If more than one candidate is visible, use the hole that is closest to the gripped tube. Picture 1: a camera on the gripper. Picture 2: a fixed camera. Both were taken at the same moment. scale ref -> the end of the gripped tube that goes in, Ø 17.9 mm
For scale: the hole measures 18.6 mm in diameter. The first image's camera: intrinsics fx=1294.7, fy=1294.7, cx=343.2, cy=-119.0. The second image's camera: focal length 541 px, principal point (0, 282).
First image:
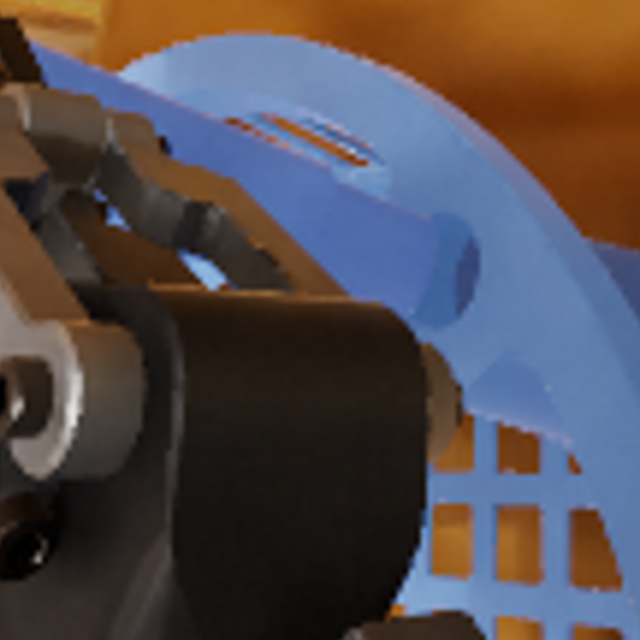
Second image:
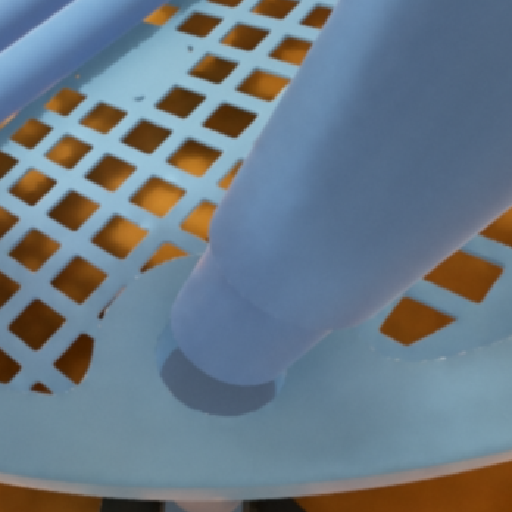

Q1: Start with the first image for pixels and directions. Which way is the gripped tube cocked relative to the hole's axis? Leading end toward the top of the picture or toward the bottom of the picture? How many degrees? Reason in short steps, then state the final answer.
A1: Leading end at (412, 272)
20 mm back along its center line: (304, 228)
If it were straight, that would be at (316, 250)
The difference has a component of 19.6 px toward the top of the picture
At about 6.59 px/mm, that's 19.6 / 6.59 = 3.0 mm
Its tail end leans asin(3.0 / 20) = 9° that way, so its leading end points toward the bottom of the picture
Final answer: 9° down
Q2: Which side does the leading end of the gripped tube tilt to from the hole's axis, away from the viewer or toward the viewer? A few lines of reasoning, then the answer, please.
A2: If it were straight, the gripped tube would be seen about 50° from end-on
It's seen about 68° from end-on
Its tail end leans 68 - 50 = 18° away from the viewer, so its leading end points toward the viewer
Final answer: toward
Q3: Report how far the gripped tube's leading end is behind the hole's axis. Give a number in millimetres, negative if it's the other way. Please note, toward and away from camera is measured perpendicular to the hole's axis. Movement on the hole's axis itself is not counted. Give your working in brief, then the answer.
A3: The first image: leading end at (412, 272), hole at (438, 270)
The second image: leading end at (227, 332), hole at (219, 356)
Let g be the gap along the axis, d the offset away from the first image's camera, and s the offset downward in the first image
s ≈ 1.2 mm
In the first image it looks 4.1 mm out along the axis: 0.75 g + 0.66 d = 4.1
In the second image it looks 0.7 mm across the axis (right is positive): 0.66 d - 0.75 s = 0.7
Solving: g = 3.3 mm, d = 2.4 mm
Final answer: +2.4
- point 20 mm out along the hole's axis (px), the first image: (343, 248)
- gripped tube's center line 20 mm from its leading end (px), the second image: (295, 253)
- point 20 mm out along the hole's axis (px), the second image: (228, 291)
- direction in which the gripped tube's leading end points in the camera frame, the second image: [-0.06, 0.56, 0.83]
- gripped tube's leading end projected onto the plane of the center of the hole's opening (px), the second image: (226, 342)
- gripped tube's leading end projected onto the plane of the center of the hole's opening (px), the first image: (427, 275)
